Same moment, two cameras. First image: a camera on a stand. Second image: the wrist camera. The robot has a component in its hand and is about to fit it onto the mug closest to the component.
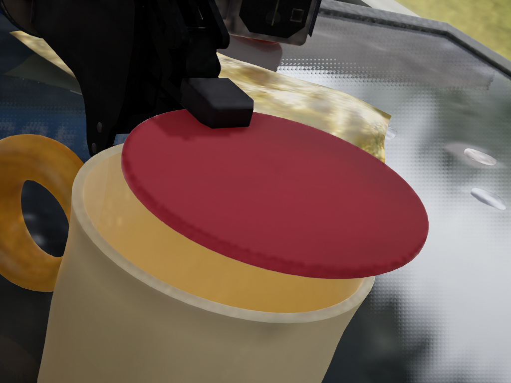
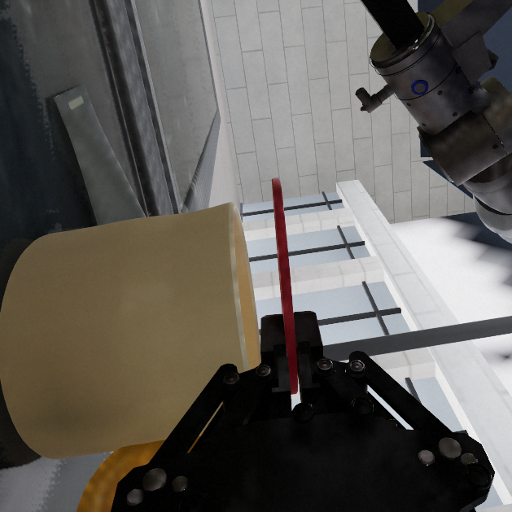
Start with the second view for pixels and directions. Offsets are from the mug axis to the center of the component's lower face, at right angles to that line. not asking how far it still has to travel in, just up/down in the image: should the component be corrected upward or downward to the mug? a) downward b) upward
a
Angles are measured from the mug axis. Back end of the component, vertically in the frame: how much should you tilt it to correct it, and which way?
3°, up
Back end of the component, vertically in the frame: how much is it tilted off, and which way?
3°, down
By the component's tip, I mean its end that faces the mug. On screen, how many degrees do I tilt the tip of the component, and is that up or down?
3°, down
